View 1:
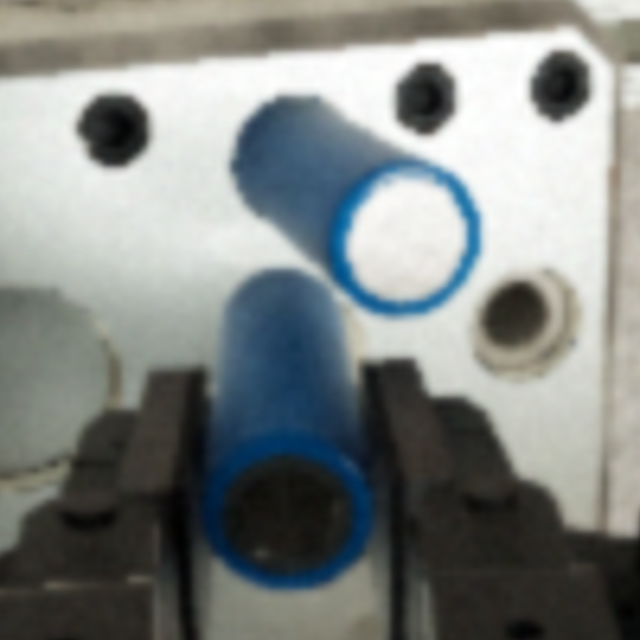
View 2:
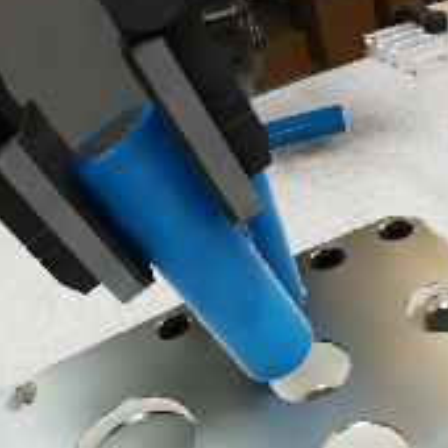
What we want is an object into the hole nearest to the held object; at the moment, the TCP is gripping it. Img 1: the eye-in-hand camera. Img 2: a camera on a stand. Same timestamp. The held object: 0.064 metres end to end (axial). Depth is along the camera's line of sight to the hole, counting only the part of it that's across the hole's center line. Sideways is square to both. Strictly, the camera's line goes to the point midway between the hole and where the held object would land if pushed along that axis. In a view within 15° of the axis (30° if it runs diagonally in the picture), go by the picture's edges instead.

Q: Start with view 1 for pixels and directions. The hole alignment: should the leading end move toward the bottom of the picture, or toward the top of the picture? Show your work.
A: Leading end at [282, 325], hole at [306, 356]
Gap along the axis ≈ 3.3 mm
Pushed straight in, it lands at [277, 318]
Its miss has a component of 39.9 px toward the top of the picture
Scale that way ≈ 6.36 px/mm
Offset = 39.9 / 6.36 = 6.3 mm
Final answer: Down
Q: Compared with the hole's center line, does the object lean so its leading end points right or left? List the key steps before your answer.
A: Leading end at [282, 325]
50 mm back along its center line: [286, 462]
If it were straight, that would be at [393, 452]
The difference has a component of 103.6 px left
At about 8.54 px/mm, that's 103.6 / 8.54 = 12.1 mm
Its tail end leans asin(12.1 / 50) = 14° that way, so its leading end points right
Final answer: Right
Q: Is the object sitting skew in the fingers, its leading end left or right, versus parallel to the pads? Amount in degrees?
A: 0°
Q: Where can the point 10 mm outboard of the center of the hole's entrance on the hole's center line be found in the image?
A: [324, 377]
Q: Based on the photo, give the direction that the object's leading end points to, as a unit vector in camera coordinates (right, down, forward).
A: [0.01, -0.35, 0.94]
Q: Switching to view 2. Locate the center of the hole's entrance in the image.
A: [309, 369]
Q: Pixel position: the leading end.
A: [279, 350]
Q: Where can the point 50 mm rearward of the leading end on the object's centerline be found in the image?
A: [152, 188]
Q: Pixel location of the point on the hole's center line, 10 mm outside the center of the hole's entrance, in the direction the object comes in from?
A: [298, 337]
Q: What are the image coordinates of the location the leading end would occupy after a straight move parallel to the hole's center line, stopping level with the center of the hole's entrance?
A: [282, 360]
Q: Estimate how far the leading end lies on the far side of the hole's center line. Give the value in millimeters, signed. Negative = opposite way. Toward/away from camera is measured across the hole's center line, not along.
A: +6.0
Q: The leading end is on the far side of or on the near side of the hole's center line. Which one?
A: Far side
